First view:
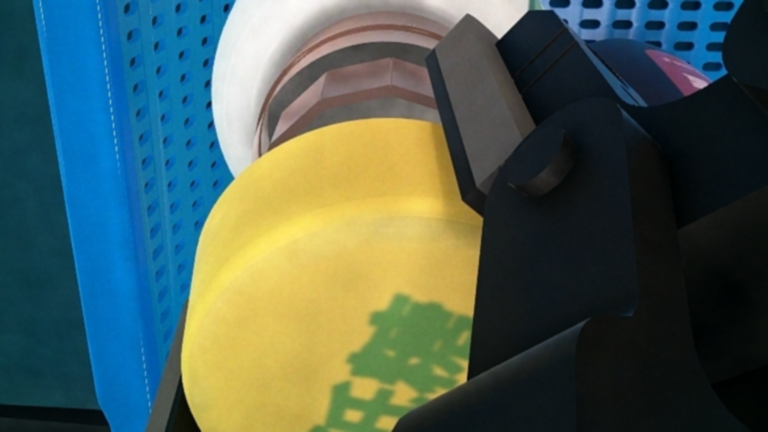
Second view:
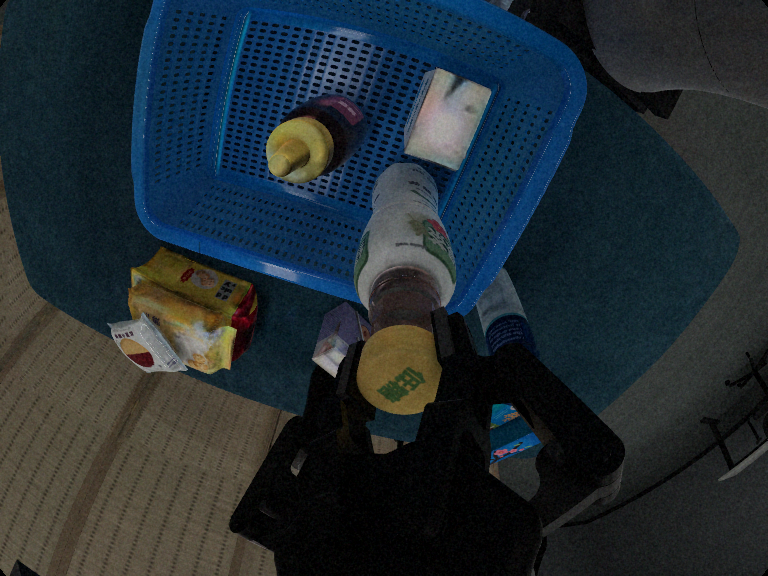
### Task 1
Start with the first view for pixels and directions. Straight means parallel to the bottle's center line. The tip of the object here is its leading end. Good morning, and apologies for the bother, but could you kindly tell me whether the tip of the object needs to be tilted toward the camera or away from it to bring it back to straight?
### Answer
Away

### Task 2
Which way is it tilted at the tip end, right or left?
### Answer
left
